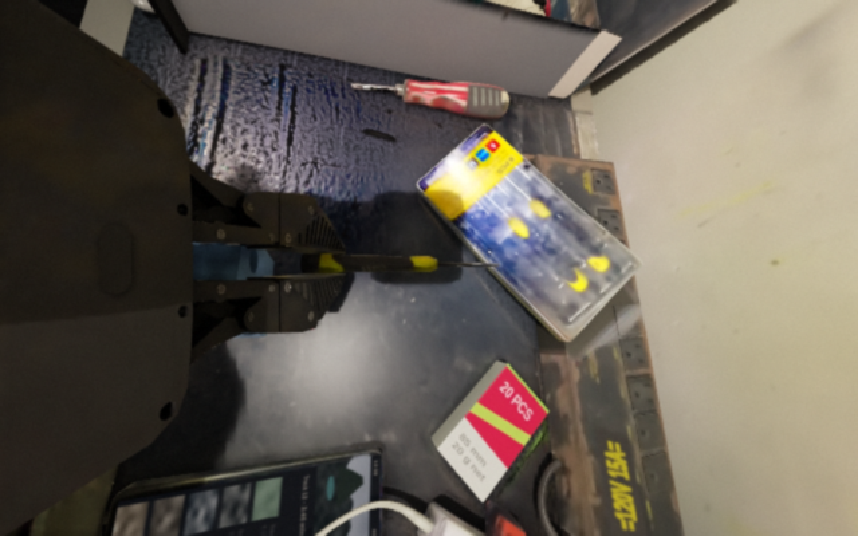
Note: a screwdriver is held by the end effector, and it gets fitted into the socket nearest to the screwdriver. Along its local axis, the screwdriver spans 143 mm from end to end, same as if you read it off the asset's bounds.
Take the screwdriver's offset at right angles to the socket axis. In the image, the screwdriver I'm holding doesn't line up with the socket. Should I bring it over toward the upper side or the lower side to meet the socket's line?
upper
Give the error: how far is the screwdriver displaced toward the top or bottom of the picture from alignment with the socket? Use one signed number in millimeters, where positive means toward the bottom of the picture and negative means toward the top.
+2 mm
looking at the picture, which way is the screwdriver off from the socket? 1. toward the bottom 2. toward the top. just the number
1
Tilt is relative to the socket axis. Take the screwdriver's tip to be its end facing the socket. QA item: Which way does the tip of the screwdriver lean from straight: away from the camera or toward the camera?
The tip leans 6.6° away from the camera.
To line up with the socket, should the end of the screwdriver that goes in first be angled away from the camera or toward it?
toward
